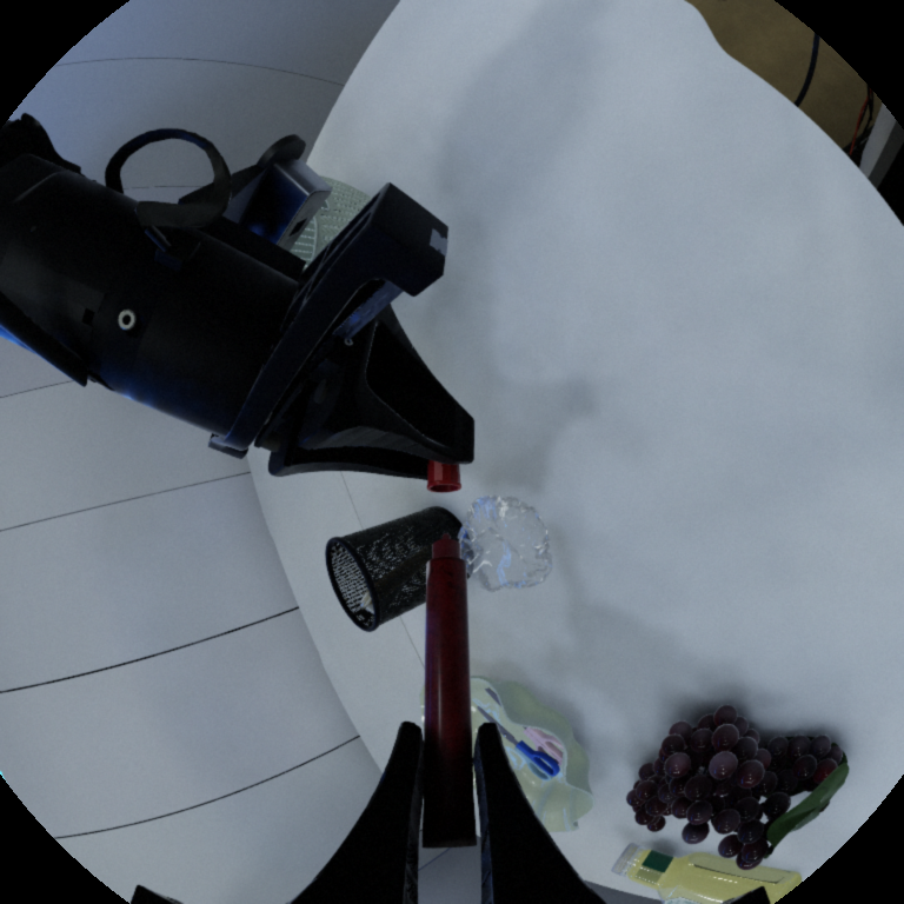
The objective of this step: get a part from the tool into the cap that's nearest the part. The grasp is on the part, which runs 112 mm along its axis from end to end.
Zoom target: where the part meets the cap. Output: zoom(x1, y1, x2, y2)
zoom(300, 400, 510, 610)
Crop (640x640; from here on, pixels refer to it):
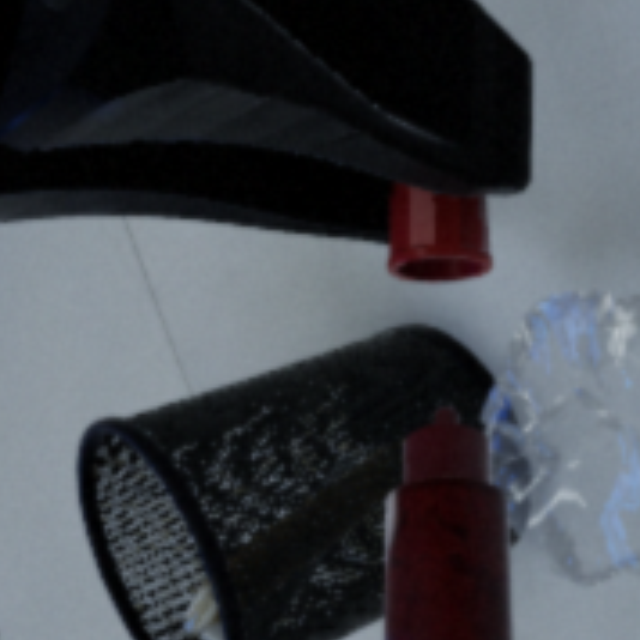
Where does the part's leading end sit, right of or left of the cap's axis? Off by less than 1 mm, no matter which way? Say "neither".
neither
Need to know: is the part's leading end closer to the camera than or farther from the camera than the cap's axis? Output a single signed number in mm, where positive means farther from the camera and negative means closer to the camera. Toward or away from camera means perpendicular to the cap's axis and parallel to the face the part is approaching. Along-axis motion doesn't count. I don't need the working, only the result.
-9.8
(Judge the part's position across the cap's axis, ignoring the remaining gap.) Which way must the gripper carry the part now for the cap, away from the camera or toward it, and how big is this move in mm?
Away from the camera, 9.8 mm.
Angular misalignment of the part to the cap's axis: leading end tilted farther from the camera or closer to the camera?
Farther
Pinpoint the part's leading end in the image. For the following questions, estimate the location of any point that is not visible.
(447, 407)
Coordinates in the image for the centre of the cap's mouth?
(440, 269)
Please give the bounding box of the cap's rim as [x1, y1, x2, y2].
[397, 258, 483, 280]
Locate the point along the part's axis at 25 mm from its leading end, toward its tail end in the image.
(448, 595)
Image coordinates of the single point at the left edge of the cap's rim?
(396, 270)
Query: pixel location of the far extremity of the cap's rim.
(440, 280)
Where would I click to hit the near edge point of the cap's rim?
(439, 258)
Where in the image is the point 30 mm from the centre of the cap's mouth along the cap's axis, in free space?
(447, 489)
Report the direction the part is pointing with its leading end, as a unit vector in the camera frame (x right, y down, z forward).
[-0.01, -0.74, 0.68]
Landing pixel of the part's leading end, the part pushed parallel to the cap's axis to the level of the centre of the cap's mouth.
(441, 250)
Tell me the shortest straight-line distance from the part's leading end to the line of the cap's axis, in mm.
9.8 mm
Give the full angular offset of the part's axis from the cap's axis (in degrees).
22.3°
